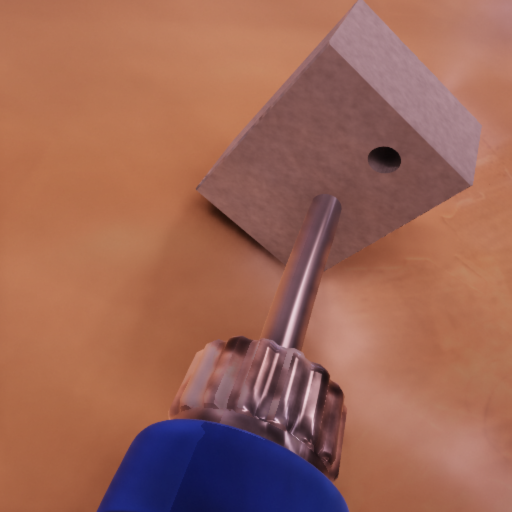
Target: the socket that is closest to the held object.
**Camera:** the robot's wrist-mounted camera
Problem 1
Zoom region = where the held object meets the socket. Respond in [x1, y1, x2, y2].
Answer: [230, 90, 490, 350]
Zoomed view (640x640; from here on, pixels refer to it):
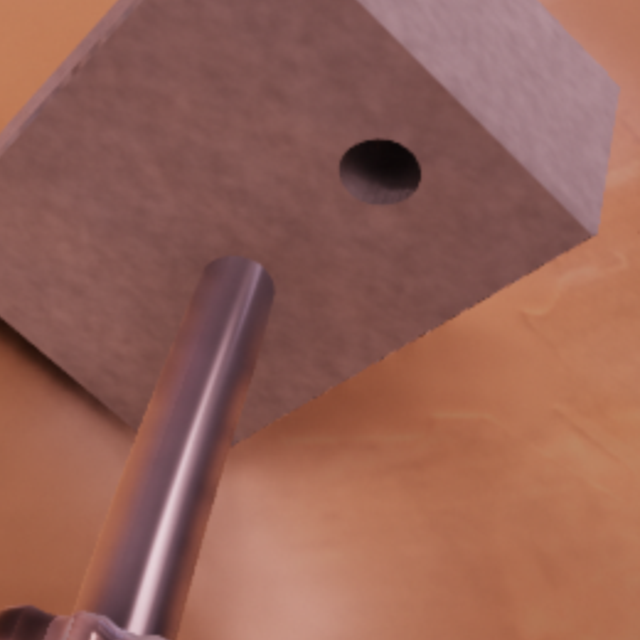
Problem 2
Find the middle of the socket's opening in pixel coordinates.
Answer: (379, 172)
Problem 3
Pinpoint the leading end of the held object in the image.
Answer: (236, 287)
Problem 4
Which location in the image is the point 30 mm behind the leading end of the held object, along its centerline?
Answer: (173, 493)
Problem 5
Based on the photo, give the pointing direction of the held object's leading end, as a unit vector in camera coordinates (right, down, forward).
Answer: [0.28, -0.65, 0.70]
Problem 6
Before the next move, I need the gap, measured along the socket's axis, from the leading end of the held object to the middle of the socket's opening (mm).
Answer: 27.0 mm
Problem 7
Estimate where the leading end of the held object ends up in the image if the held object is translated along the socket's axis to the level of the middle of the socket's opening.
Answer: (301, 146)
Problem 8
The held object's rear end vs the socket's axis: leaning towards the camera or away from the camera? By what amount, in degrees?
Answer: Towards, 4 degrees
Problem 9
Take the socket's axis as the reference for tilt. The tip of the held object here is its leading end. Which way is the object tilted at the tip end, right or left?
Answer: Left
